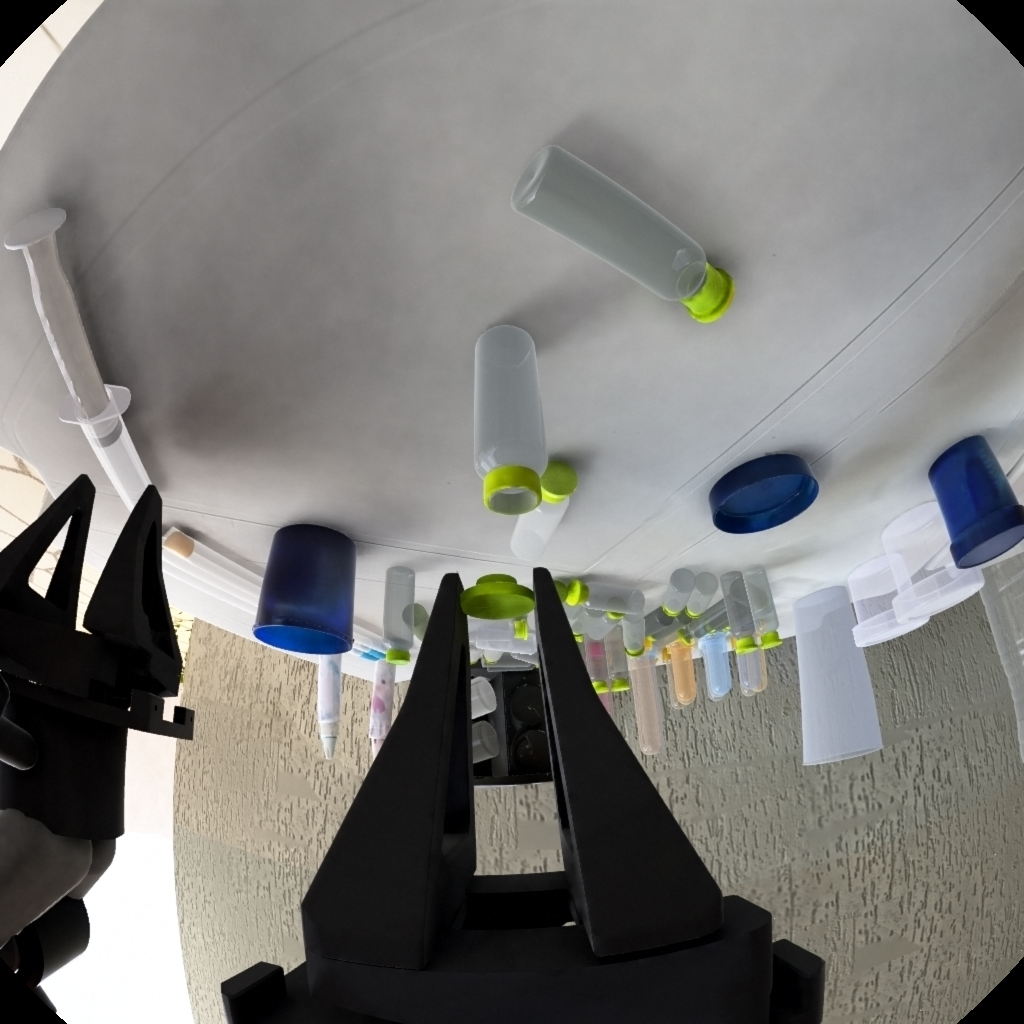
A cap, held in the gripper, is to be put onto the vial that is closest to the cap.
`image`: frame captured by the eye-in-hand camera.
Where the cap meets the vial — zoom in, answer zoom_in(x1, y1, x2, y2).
zoom_in(410, 450, 580, 620)
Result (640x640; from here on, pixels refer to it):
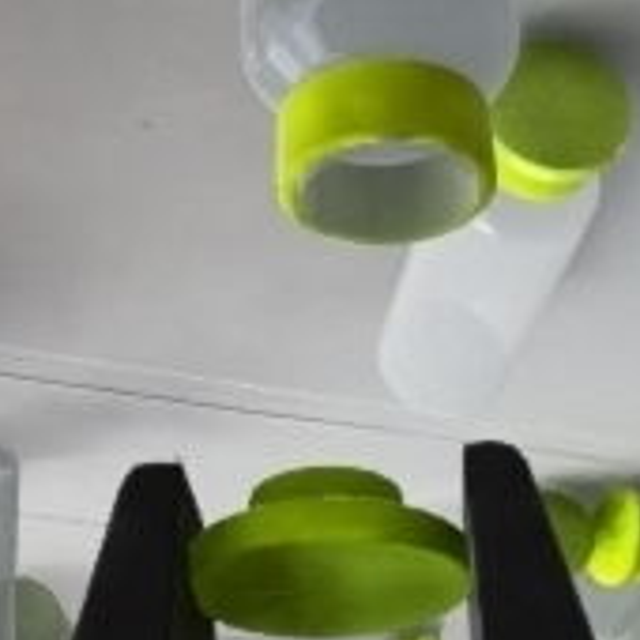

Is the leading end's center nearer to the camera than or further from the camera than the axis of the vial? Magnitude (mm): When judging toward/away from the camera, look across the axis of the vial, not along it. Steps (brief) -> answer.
Leading end at (326, 495), vial at (388, 193)
Gap along the axis ≈ 18.6 mm
Pushed straight on, it lands at (316, 236)
Its miss has a component of 38.9 px further from the camera
Scale that way ≈ 7.84 px/mm
Offset = 38.9 / 7.84 = 5.0 mm
So: 5.0 mm further

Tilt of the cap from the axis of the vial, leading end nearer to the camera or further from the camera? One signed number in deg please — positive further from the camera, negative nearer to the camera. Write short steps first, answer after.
If it were straight, the cap would be seen about 68° from end-on
It's seen about 66° from end-on
Its back end leans 68 - 66 = 2° nearer to the camera, so its leading end points further from the camera
So: 2

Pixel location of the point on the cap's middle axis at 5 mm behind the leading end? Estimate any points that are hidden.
(328, 570)

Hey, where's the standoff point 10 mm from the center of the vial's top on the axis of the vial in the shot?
(396, 331)

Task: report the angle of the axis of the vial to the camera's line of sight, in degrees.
58

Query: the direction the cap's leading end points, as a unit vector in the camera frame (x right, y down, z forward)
[-0.05, -0.85, 0.53]

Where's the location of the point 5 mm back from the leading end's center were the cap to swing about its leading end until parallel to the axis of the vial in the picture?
(329, 571)

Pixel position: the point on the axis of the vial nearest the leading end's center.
(404, 460)

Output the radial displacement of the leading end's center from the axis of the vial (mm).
7.0
